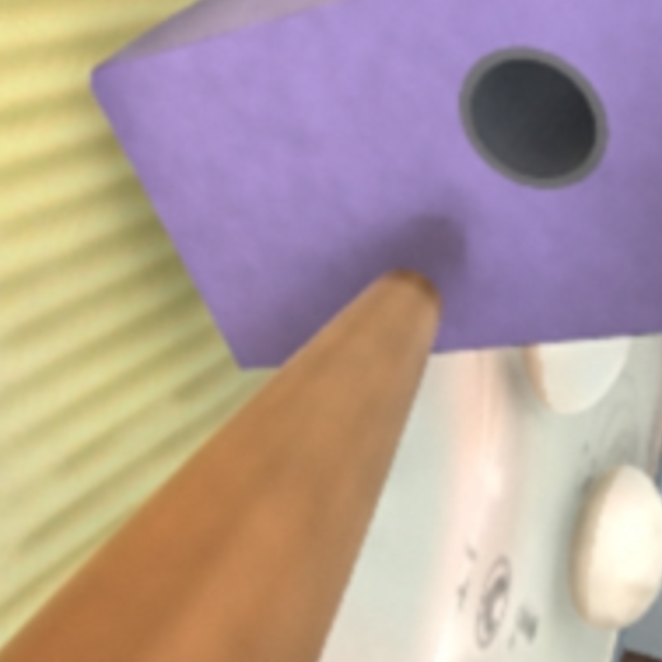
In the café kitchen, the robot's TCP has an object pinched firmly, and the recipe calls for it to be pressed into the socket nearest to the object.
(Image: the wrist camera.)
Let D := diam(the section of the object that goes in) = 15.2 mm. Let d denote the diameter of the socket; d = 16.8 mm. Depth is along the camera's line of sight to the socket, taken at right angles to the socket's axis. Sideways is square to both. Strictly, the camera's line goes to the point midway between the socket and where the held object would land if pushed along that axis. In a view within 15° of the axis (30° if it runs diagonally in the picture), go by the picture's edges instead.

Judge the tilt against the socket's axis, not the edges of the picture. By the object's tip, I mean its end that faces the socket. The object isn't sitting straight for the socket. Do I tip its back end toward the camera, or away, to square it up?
Away
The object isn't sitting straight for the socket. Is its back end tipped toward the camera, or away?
Toward
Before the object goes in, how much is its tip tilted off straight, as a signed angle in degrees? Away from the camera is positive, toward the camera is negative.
+7.0°
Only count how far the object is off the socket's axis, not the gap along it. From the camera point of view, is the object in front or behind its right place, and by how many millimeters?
Behind, 6.8 mm
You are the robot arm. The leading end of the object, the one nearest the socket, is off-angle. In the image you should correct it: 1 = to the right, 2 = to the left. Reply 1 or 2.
1
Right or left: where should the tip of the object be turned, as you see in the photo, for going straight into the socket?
right
